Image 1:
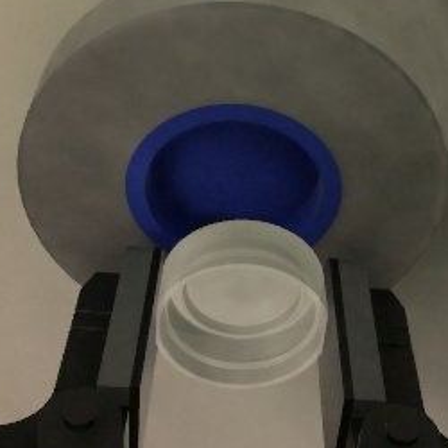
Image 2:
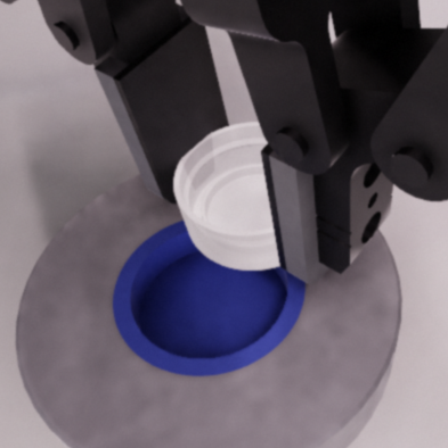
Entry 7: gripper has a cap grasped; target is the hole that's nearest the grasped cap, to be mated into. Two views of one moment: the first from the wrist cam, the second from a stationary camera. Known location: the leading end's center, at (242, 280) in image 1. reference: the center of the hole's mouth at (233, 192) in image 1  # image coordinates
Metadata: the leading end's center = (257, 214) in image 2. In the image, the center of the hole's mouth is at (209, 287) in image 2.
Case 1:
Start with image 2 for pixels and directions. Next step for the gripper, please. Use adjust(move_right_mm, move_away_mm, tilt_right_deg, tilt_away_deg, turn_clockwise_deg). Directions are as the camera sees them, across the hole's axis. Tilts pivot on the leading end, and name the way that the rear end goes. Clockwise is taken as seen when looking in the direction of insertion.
adjust(-12.8, -15.8, 2, 0, 0)
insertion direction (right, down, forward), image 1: [0.00, -0.57, 0.82]
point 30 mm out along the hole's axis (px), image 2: (185, 188)
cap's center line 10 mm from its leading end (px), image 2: (252, 183)
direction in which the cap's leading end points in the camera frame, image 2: [0.07, 0.62, 0.78]
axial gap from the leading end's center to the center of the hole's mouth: 2 mm
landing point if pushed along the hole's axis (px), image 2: (258, 220)
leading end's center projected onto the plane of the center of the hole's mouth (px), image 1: (243, 272)
